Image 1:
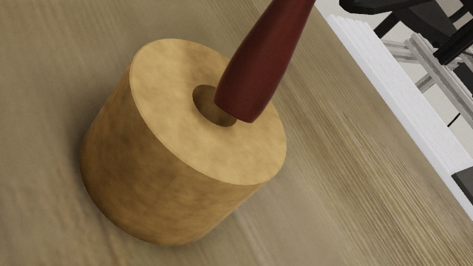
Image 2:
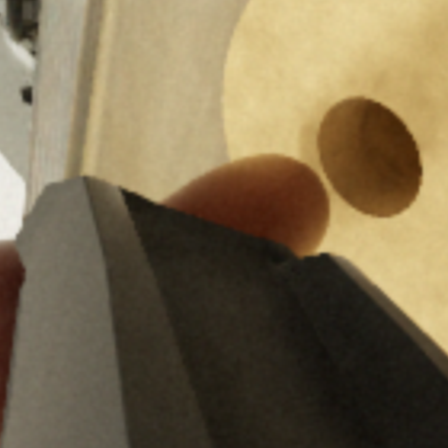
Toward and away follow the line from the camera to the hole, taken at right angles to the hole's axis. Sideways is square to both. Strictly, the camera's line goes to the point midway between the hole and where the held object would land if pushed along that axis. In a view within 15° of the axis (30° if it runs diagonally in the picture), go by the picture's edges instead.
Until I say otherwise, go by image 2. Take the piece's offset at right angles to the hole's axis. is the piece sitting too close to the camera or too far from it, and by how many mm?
too far from the camera, 12.1 mm
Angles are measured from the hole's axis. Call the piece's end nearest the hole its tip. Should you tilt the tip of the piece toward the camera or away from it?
toward
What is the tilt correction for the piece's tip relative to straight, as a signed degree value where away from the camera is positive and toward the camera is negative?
-27°
